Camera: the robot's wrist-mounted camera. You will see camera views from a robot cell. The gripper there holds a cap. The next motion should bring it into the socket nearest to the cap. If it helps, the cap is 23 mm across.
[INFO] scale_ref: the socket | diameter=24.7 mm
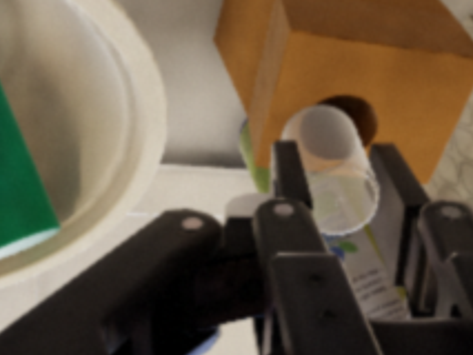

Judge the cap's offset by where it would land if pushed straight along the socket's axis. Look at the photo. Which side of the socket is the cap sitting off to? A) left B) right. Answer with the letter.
A
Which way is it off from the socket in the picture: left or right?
Left
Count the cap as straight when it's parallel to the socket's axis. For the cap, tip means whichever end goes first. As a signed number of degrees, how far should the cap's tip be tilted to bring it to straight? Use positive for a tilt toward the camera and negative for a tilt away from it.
+11°
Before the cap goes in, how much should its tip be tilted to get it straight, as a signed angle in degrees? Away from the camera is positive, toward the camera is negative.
-11°
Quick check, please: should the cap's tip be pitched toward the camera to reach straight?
Yes
